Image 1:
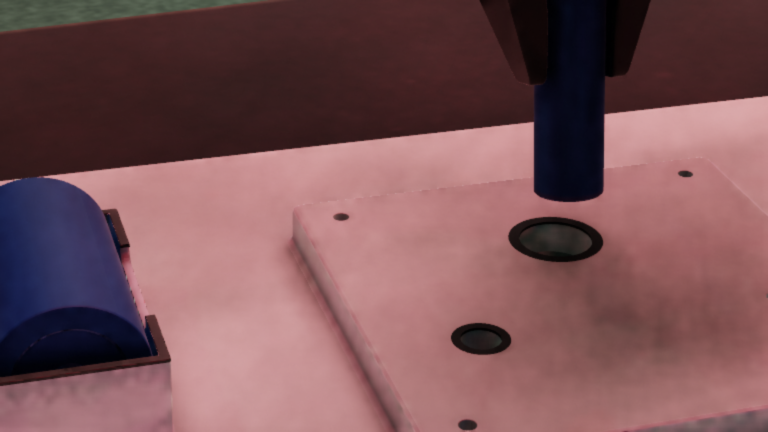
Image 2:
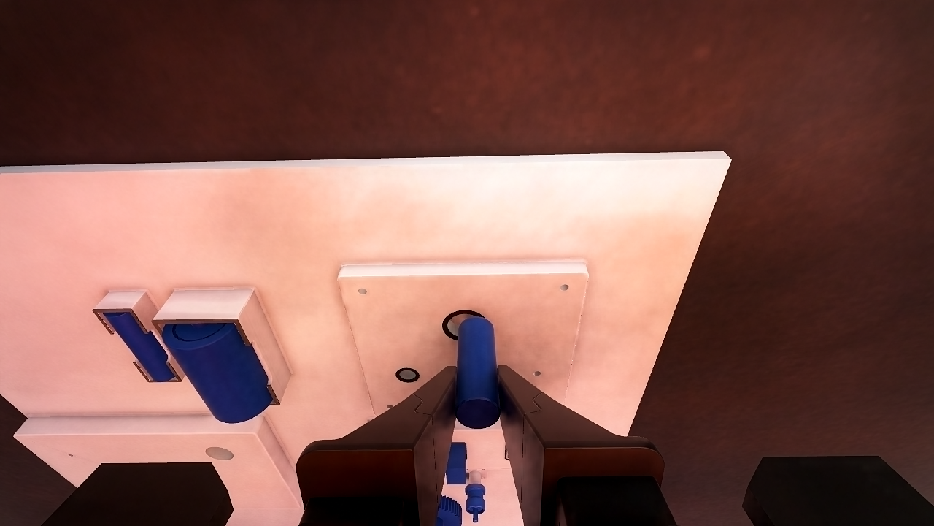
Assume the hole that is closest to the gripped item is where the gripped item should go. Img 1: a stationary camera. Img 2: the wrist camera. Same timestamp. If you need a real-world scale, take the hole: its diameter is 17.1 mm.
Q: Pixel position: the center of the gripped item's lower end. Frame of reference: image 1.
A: (568, 192)

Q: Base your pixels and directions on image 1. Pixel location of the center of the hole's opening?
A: (555, 238)

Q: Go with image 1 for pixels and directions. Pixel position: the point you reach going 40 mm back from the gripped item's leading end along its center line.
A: (569, 25)

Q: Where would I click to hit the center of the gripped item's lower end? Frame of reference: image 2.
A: (476, 330)

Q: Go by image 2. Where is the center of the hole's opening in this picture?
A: (465, 326)

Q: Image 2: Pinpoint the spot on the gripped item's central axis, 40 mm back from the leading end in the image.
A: (477, 395)

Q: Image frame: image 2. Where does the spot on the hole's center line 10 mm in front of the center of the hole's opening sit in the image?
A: (464, 342)

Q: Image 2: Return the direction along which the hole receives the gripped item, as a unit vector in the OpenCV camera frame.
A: [0.01, -0.63, 0.78]

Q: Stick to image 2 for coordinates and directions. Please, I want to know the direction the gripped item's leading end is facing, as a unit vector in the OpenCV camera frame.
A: [0.01, -0.49, 0.87]

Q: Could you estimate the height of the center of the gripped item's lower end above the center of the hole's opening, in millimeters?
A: 8.5 mm

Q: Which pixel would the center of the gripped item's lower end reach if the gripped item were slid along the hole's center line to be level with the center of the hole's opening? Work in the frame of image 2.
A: (475, 317)

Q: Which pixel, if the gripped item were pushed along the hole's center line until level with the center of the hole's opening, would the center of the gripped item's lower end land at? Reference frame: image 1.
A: (566, 223)

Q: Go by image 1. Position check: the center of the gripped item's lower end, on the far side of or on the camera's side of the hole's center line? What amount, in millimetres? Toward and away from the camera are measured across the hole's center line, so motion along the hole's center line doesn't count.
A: Far side, 8.0 mm

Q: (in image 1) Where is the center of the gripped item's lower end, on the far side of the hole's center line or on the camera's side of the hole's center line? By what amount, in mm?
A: Far side, 8.0 mm

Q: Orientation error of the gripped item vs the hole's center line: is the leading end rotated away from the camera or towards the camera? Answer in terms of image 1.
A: Towards

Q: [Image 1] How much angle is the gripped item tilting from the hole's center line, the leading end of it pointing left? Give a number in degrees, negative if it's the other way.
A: -4

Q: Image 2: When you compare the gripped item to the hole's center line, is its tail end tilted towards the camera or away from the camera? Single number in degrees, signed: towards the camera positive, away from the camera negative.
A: 10

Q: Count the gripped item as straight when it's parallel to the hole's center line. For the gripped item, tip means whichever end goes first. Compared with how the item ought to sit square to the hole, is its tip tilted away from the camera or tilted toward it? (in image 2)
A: Away from the camera
